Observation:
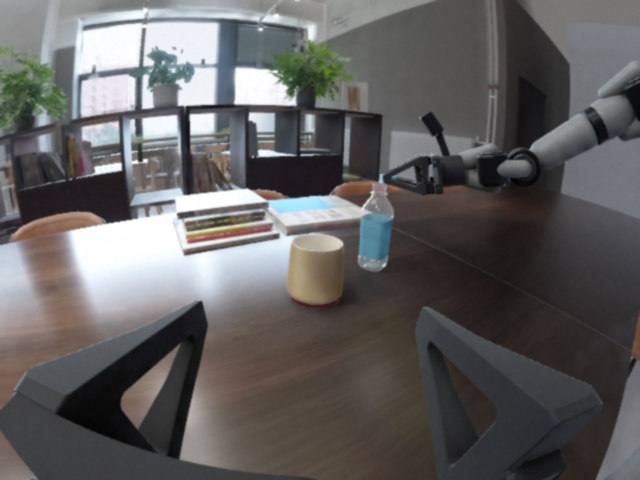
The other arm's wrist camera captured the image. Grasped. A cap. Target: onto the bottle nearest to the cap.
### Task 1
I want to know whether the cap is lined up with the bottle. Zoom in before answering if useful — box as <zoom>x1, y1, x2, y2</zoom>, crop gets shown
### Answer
<zoom>320, 130, 420, 230</zoom>
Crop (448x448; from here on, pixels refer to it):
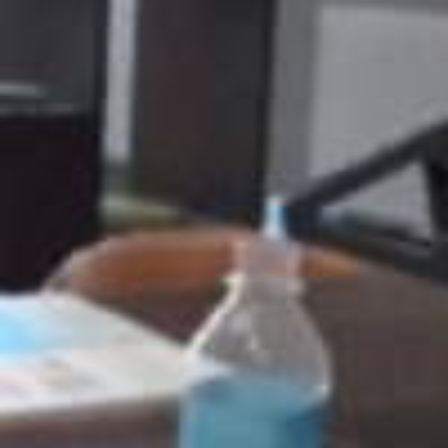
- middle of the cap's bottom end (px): [302, 241]
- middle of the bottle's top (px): [267, 244]
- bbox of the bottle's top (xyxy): [235, 238, 300, 250]
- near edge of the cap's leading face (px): [302, 247]
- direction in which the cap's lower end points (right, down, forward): [-0.10, 0.93, 0.35]
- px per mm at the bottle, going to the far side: 0.4
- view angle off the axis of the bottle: 81.0°
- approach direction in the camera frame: [-0.03, 0.94, 0.35]
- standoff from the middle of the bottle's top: 2.9 mm
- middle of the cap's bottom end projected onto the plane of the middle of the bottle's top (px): [301, 248]
